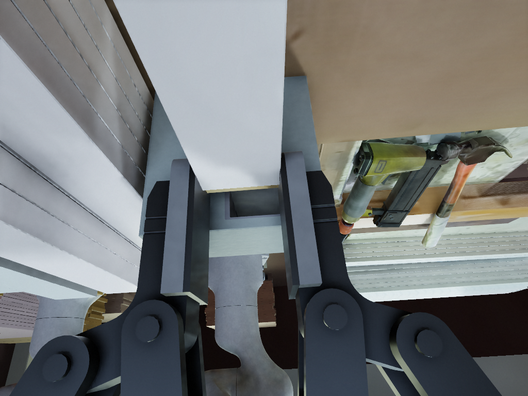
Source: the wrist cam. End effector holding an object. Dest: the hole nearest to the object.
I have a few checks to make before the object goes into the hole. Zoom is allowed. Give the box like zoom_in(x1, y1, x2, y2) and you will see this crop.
zoom_in(120, 0, 410, 290)
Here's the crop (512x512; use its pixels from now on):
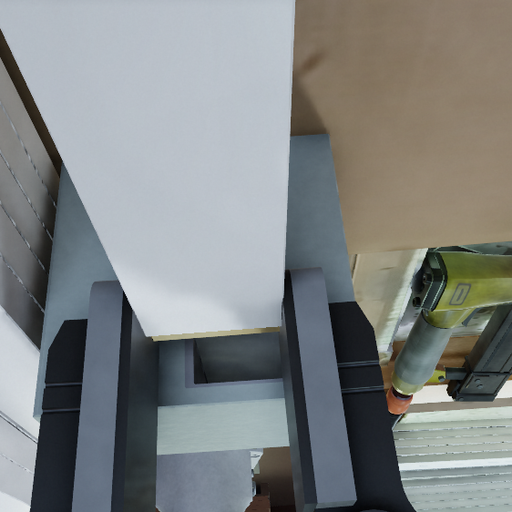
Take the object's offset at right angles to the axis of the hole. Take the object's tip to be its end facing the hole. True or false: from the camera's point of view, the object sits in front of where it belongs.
False
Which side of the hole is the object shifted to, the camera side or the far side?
The far side, 3.2 mm.
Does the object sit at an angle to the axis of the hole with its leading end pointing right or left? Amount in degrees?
0°
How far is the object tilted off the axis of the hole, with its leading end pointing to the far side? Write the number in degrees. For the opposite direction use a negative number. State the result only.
2
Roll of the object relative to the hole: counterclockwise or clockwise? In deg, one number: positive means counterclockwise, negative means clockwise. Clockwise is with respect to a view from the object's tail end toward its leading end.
1
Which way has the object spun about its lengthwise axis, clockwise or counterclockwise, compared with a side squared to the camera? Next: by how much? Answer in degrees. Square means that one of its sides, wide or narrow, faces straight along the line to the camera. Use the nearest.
clockwise, 7°
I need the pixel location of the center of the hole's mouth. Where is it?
[255, 355]
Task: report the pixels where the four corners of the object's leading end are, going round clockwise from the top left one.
[152, 317], [278, 307], [280, 332], [152, 342]
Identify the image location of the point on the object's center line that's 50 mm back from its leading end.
[171, 97]
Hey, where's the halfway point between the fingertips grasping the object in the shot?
[214, 337]
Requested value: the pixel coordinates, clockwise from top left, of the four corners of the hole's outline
[193, 336], [314, 328], [319, 375], [193, 384]
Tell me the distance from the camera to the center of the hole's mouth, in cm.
10.8 cm
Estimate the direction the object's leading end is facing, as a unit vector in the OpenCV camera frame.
[0.03, 0.40, 0.91]
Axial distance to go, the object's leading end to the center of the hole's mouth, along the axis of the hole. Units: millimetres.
8.4 mm
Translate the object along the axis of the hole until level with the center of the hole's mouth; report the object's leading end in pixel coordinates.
[220, 345]
